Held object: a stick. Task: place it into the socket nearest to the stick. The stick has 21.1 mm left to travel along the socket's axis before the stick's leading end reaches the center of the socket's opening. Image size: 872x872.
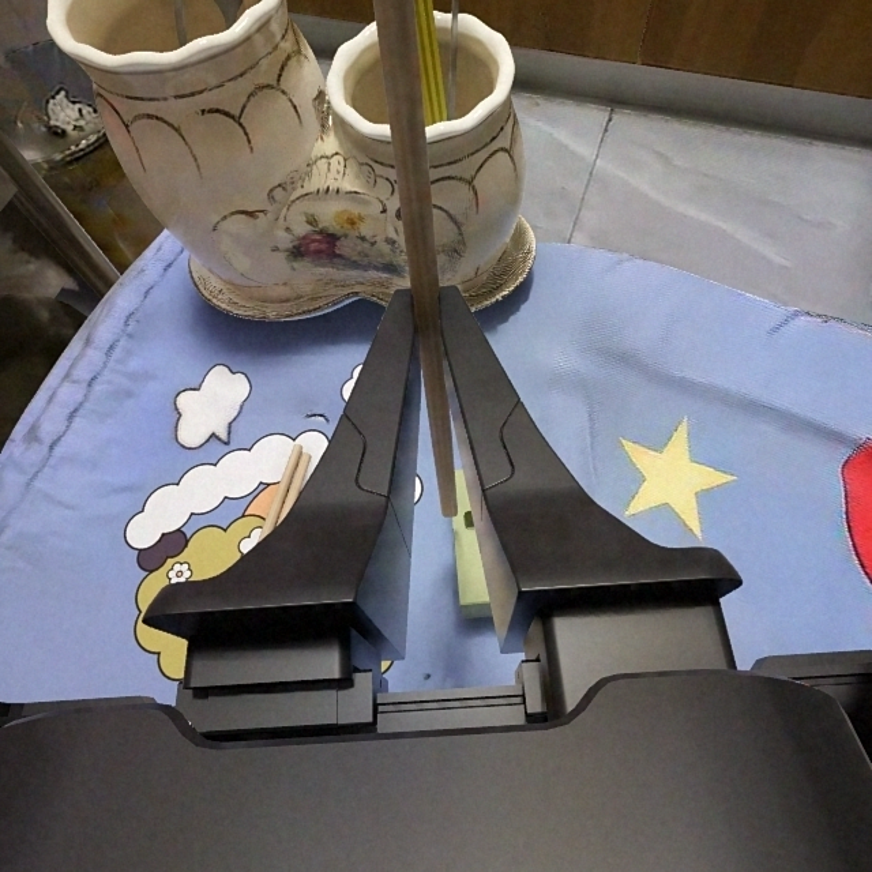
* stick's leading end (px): x=449, y=510
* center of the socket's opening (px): x=474, y=519
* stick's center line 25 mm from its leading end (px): x=446, y=485
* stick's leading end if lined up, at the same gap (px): x=472, y=503
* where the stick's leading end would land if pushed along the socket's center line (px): x=452, y=526
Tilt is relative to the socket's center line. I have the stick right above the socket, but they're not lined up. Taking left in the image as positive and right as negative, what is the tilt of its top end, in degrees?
-2°
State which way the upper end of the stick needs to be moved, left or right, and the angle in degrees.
Left, 2 degrees
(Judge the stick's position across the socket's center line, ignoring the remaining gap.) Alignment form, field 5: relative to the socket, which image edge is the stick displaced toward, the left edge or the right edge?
Left edge
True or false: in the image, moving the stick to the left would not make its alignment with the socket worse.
False
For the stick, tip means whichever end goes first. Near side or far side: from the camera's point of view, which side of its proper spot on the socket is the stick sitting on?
Near side
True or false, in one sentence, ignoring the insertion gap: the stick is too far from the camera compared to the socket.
False, it is not too far from the camera.
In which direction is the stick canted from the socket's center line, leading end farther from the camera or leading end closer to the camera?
closer
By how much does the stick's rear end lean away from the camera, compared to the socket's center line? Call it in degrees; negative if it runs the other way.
+2
